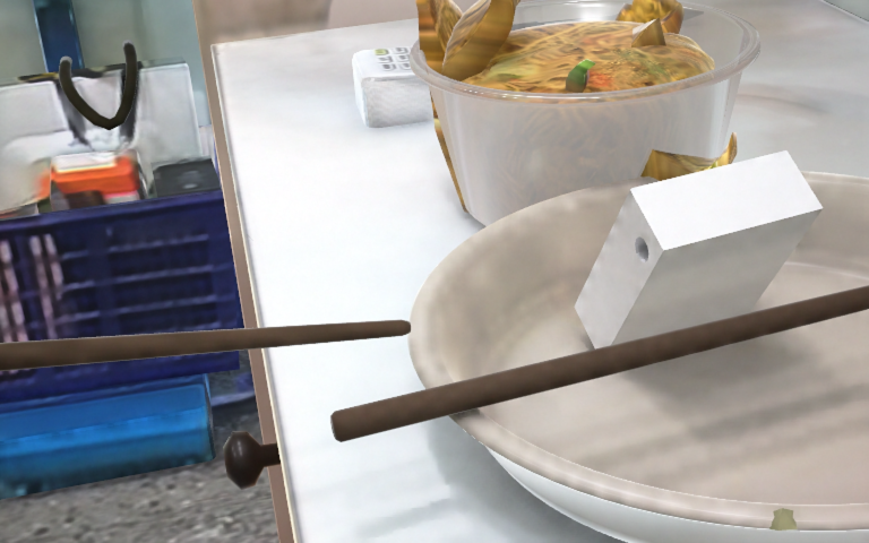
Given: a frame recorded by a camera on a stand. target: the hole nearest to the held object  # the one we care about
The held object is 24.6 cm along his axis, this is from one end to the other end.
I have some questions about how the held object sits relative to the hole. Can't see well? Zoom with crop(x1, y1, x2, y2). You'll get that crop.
crop(280, 30, 790, 540)
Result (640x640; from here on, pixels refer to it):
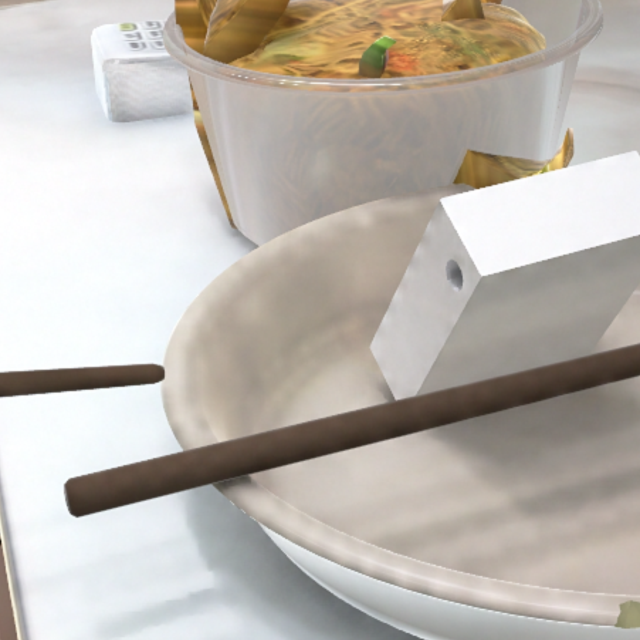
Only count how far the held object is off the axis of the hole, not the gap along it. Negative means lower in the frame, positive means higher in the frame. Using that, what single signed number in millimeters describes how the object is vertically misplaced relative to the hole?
-3.9 mm
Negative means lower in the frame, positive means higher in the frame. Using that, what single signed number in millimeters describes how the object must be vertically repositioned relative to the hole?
+3.9 mm
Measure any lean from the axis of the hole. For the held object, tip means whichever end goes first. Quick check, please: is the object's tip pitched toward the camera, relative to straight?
No
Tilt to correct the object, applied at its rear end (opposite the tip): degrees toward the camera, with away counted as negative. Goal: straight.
-6.3°
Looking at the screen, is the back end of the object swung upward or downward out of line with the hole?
upward
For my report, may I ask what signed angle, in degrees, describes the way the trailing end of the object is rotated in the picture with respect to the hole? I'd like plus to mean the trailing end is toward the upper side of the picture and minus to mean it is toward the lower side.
+10.0°
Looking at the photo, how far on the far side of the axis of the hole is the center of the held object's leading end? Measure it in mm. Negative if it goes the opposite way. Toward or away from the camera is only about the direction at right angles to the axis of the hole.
+2.7
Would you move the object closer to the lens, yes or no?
Yes
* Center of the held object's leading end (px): x=162, y=372
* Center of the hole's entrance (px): x=454, y=275
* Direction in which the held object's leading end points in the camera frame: [0.91, -0.05, 0.41]
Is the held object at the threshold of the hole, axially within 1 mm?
No
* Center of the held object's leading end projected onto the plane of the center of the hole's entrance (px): x=453, y=294
